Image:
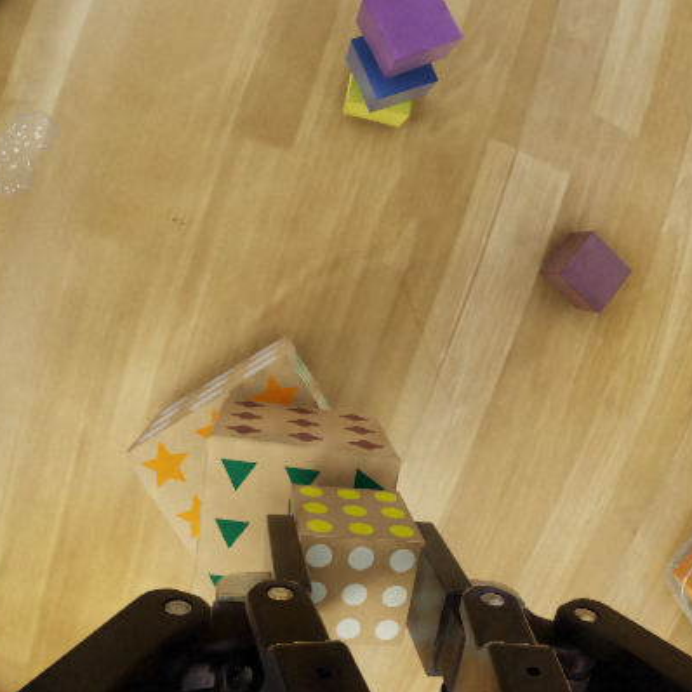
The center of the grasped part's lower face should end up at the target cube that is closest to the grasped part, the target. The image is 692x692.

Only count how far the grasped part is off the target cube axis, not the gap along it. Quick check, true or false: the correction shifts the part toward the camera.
False

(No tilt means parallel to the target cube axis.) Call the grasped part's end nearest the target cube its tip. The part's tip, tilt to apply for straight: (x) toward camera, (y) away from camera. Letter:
y

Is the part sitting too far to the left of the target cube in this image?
No

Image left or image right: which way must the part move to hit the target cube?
Image left

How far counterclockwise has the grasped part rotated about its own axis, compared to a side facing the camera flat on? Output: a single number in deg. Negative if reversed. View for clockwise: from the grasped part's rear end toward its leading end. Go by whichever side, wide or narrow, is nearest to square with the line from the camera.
-22

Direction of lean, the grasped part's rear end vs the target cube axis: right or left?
Right

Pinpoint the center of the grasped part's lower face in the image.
[337, 536]

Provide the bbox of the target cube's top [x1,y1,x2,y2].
[190, 434, 402, 629]

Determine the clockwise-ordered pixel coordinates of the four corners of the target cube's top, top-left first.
[207, 434], [402, 459], [367, 629], [190, 608]

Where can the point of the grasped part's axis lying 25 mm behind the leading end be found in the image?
[351, 584]

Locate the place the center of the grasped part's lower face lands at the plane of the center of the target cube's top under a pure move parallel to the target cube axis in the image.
[336, 526]

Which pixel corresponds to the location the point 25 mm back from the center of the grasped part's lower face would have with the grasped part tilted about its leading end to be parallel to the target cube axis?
[344, 576]

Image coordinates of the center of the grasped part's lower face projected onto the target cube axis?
[292, 548]
